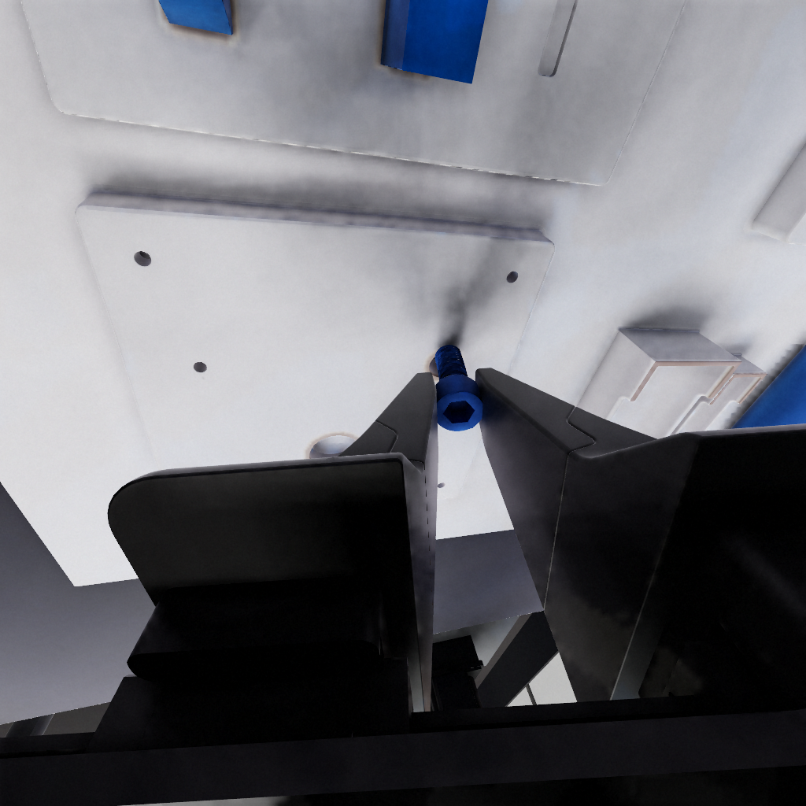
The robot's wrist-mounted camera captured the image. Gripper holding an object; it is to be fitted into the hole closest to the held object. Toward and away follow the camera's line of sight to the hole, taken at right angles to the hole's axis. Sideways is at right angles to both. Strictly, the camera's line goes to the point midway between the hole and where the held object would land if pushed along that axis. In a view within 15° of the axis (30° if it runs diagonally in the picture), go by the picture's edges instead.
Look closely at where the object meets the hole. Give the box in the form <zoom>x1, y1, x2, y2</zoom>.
<zoom>400, 310, 530, 440</zoom>
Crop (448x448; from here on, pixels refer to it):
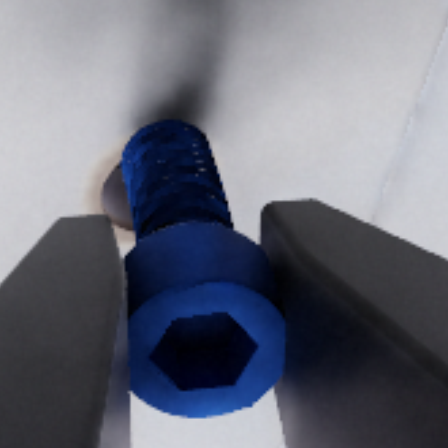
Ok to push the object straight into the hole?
Not yet. Swing the object's rear end 9° to the right and 11° away from the viewer, pivoting on its leading end. Shift the object 3 mm to the left and 4 mm away from the viewer. Then guide it straight in.
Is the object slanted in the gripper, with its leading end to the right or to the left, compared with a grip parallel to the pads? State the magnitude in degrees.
1° right
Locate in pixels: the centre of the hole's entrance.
[149, 190]
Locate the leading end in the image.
[166, 157]
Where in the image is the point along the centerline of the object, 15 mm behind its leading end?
[184, 251]
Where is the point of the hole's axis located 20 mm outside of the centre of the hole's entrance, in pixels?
[223, 336]
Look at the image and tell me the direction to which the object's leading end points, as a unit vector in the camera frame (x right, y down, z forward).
[-0.01, -0.59, 0.81]
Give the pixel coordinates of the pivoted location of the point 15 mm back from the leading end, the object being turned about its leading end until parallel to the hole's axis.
[224, 264]
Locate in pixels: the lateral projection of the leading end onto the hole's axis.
[156, 204]
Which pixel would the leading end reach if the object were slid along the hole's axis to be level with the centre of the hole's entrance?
[158, 143]
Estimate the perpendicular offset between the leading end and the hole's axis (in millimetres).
5
